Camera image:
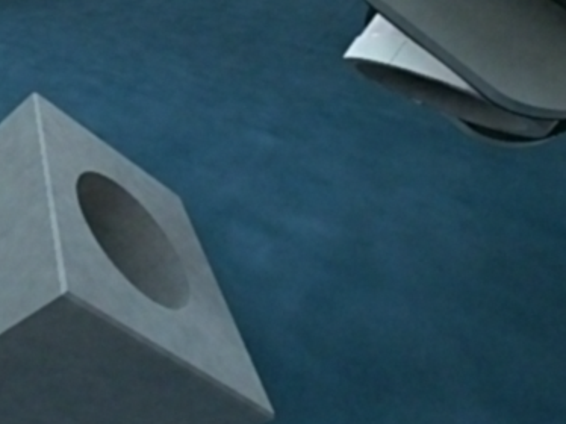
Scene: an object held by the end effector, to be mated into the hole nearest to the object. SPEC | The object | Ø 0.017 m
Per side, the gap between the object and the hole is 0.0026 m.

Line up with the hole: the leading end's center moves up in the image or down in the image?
up
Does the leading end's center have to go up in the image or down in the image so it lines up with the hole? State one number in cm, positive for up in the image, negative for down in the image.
0.5
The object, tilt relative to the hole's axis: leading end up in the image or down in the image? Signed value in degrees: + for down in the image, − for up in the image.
21.5
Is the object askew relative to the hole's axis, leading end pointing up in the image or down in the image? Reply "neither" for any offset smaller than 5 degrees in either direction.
down
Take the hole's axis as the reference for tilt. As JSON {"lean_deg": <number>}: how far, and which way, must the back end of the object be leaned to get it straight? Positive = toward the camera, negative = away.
{"lean_deg": 6.9}
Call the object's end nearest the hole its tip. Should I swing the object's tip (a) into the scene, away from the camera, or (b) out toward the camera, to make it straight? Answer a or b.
a
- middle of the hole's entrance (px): (133, 235)
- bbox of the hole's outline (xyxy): [76, 171, 189, 310]
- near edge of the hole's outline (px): (103, 251)
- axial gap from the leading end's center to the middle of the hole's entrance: 3.6 cm
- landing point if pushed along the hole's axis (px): (151, 265)
